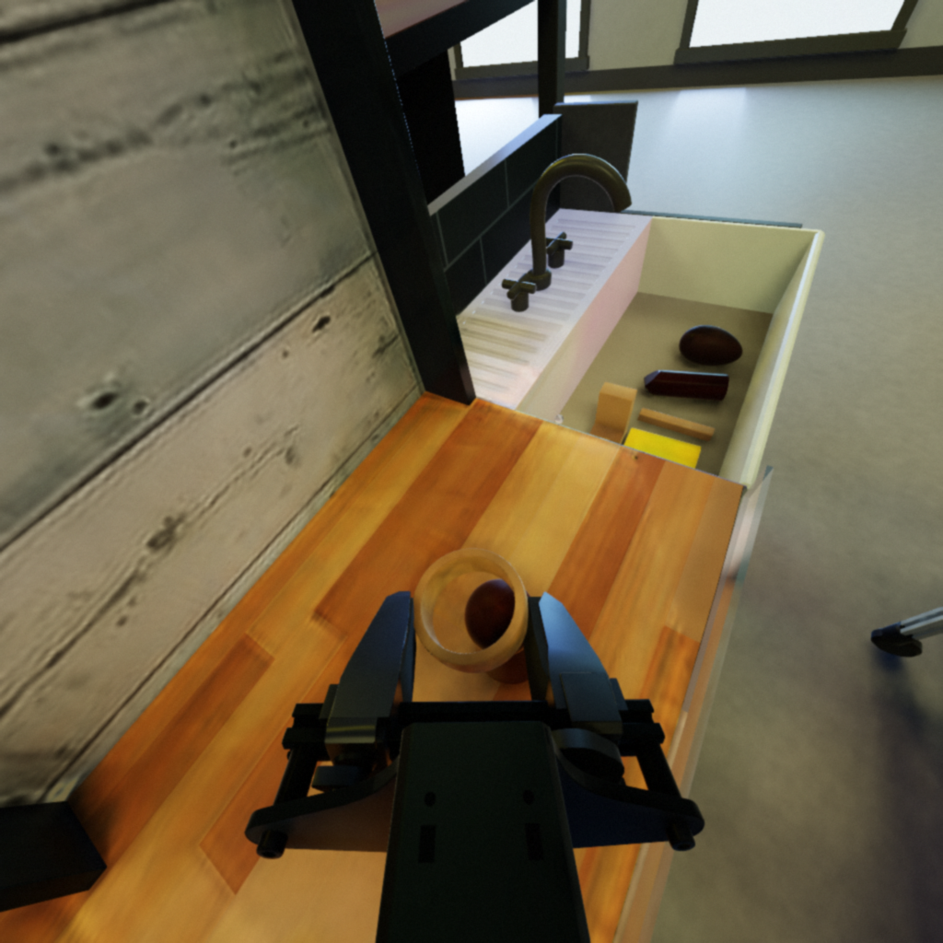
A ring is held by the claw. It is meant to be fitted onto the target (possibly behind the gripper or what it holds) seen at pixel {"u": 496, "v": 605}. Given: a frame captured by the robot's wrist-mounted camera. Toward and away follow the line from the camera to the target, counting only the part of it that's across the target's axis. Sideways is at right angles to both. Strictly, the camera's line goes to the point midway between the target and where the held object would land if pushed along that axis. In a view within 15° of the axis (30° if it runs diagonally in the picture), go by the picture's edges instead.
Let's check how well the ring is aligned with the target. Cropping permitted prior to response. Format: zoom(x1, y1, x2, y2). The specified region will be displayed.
zoom(380, 570, 560, 750)
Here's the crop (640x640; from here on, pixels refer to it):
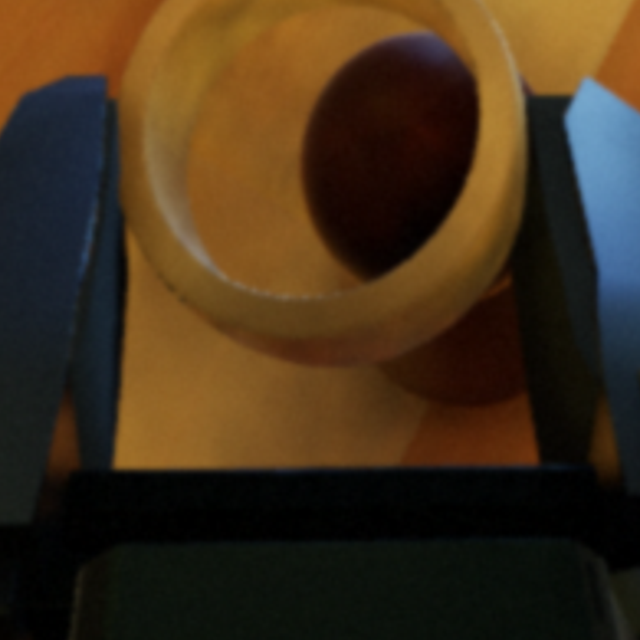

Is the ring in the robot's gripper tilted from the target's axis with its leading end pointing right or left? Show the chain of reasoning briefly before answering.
Leading end at (338, 157)
10 mm back along its center line: (319, 128)
If it were straight, that would be at (324, 129)
The difference has a component of 3.9 px left
At about 9.95 px/mm, that's 3.9 / 9.95 = 0.4 mm
Its rear end leans asin(0.4 / 10) = 2° that way, so its leading end points right
So: Right

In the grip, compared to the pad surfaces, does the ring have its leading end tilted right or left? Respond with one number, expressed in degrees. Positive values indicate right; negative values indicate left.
13

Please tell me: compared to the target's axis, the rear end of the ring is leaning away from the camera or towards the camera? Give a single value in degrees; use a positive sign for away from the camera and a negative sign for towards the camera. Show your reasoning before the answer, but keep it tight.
Leading end at (338, 157)
10 mm back along its center line: (319, 128)
If it were straight, that would be at (324, 129)
The difference has a component of 3.1 px away from the camera
At about 9.81 px/mm, that's 3.1 / 9.81 = 0.3 mm
Its rear end leans asin(0.3 / 10) = 2° that way, so its leading end points towards the camera
So: 2

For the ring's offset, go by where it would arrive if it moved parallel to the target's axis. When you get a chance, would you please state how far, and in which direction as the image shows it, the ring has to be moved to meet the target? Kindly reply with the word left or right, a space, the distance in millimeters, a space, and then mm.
right 8.9 mm

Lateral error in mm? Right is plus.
-8.9 mm
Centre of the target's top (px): (414, 124)
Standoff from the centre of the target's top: 3.6 mm
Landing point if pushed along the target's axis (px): (343, 166)
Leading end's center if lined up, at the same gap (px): (410, 115)
